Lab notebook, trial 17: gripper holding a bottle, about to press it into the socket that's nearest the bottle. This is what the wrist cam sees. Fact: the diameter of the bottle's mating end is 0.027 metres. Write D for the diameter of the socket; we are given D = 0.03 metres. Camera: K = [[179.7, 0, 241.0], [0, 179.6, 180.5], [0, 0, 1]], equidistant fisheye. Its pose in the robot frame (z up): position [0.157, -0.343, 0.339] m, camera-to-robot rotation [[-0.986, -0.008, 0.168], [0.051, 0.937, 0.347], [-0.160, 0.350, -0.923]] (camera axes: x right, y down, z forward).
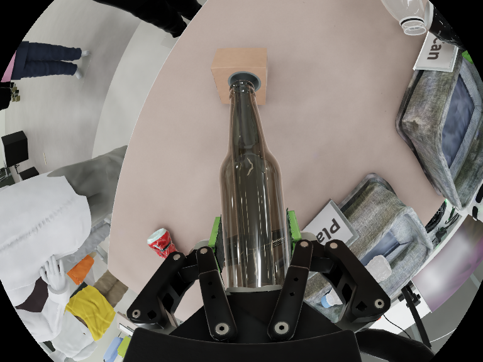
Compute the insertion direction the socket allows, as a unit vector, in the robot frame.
[-0.06, -0.82, -0.57]

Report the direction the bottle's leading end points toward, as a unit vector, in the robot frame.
[0.11, -0.86, -0.50]

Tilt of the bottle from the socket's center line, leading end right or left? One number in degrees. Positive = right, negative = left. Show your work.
Leading end at (241, 87)
50 mm back along its center line: (245, 128)
If it were straight, that would be at (235, 127)
The difference has a component of 10.5 px right
At about 1.11 px/mm, that's 10.5 / 1.11 = 9.5 mm
Its tail end leans asin(9.5 / 50) = 11° that way, so its leading end points left
Answer: -11

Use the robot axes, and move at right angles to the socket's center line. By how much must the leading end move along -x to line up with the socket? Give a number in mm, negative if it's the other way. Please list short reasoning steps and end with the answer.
Move right ≈ 2.4 mm, along [-0.97, 0.19, -0.18]
Move farther from the camera ≈ -2.4 mm, along [0.25, 0.54, -0.81]
x: 2.4 × -0.97 + -2.4 × 0.25 = -2.9 mm
Answer: 2.9

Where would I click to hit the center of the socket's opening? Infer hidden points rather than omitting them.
(244, 83)

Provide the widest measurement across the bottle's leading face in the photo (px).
25 px

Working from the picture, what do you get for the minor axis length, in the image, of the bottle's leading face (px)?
15 px

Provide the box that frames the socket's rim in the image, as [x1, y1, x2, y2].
[230, 72, 258, 92]

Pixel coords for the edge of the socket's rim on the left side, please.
(229, 81)

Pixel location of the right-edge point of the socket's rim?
(258, 85)

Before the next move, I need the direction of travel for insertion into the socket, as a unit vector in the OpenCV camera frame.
[0.11, -0.97, 0.23]

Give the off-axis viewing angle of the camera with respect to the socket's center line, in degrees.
46°

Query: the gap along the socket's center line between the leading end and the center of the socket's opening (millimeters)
4.4 mm

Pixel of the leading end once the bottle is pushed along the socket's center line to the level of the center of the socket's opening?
(241, 84)
